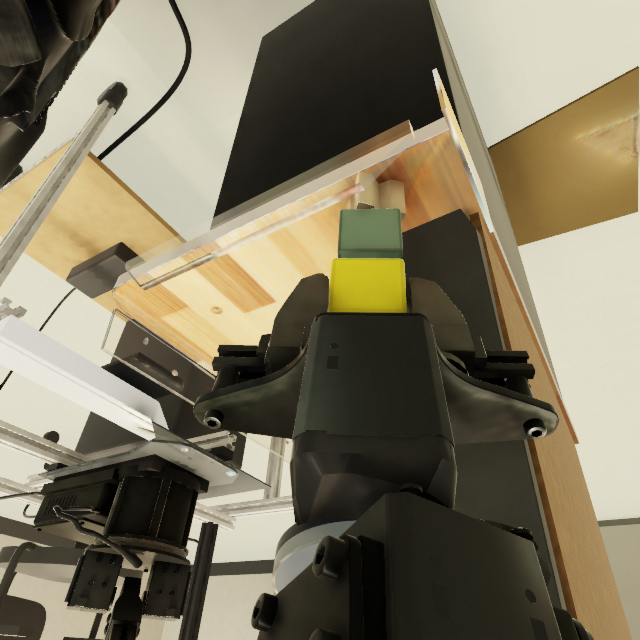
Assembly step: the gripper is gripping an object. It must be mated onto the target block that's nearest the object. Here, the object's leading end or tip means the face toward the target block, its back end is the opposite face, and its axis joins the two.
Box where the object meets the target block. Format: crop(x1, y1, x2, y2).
crop(290, 220, 430, 360)
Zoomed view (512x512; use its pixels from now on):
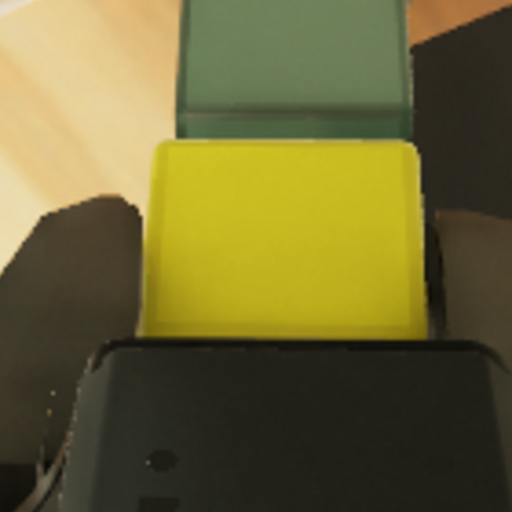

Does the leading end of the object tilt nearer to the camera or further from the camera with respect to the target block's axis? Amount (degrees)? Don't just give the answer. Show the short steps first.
If it were straight, the object would be seen about 50° from end-on
It's seen about 50° from end-on
Its back end leans 50 - 50 = 0°
Answer: 0°

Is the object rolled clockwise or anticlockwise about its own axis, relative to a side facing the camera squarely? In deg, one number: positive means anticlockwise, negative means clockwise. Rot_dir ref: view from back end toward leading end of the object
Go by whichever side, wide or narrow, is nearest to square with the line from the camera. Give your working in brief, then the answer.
Across its leading end, its midline runs from (161, 310) to (396, 315)
Square to the camera, that would run from (161, 312) to (396, 313)
So it's rolled about 1° clockwise
Answer: -1

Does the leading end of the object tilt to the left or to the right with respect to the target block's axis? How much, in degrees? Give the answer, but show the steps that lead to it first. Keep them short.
Leading end at (278, 313)
10 mm back along its center line: (277, 378)
If it were straight, that would be at (278, 378)
The difference has a component of 0.8 px to the left
At about 8.56 px/mm, that's 0.8 / 8.56 = 0.1 mm
Its back end leans asin(0.1 / 10) = 1° that way, so its leading end points to the right
Answer: Right, 1°

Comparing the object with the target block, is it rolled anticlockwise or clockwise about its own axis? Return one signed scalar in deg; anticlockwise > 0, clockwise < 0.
-1

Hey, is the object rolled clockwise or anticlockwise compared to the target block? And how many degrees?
Clockwise, 1°
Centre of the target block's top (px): (291, 197)
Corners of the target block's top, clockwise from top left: (171, 112), (416, 110), (399, 274), (180, 274)
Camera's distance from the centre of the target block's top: 21.6 cm
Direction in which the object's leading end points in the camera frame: [0.07, -0.79, 0.62]
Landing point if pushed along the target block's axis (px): (278, 201)
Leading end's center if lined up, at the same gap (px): (292, 308)
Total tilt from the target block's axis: 1°
